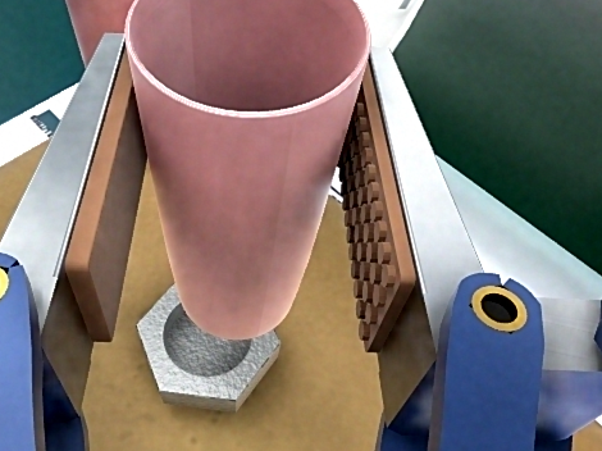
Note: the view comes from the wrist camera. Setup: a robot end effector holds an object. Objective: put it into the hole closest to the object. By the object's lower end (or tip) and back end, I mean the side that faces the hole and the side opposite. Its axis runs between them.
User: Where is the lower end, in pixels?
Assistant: [236, 286]

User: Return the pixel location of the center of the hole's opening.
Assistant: [207, 333]

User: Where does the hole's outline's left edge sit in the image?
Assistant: [162, 335]

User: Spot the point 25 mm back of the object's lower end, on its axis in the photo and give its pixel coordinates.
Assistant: [238, 245]

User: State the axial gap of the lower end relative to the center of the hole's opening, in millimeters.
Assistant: 63 mm

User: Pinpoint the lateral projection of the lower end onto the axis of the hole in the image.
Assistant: [200, 258]

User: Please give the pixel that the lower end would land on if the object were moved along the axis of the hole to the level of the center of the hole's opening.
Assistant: [234, 355]

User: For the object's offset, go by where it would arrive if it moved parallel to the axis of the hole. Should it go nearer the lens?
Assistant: No

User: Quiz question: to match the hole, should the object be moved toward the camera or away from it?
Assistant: Away from it

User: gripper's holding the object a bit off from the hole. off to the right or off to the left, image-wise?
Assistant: to the right

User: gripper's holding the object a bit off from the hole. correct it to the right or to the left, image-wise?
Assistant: to the left
